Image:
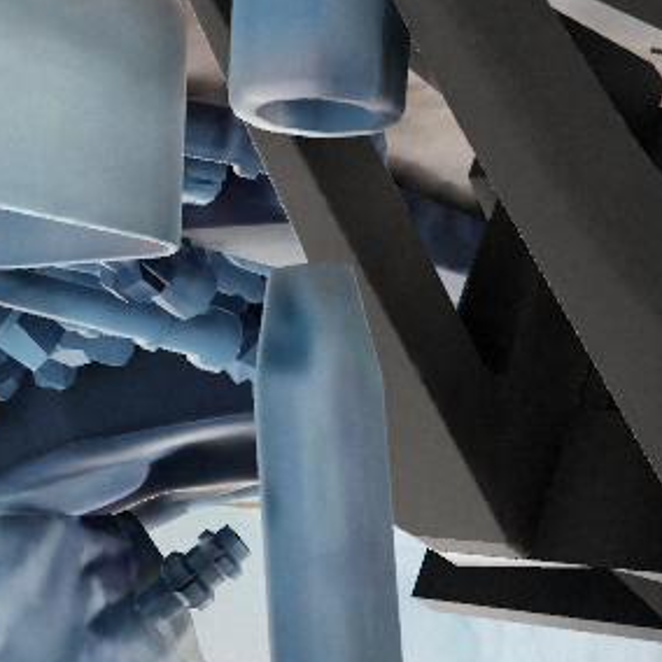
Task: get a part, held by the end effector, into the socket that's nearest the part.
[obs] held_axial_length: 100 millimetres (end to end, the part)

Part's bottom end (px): (309, 269)
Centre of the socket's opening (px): (316, 115)
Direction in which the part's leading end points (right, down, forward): [-0.07, -1.00, 0.02]
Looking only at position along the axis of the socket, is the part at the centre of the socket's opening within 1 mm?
No
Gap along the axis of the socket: 14.5 mm
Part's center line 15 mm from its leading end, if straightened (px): (300, 457)
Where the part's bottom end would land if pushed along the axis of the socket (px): (318, 89)
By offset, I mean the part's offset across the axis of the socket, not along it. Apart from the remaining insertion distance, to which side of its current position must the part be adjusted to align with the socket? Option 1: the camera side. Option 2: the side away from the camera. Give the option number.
2
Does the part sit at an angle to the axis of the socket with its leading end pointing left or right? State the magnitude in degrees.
7° left
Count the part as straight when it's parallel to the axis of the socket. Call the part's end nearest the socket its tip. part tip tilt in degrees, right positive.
-7
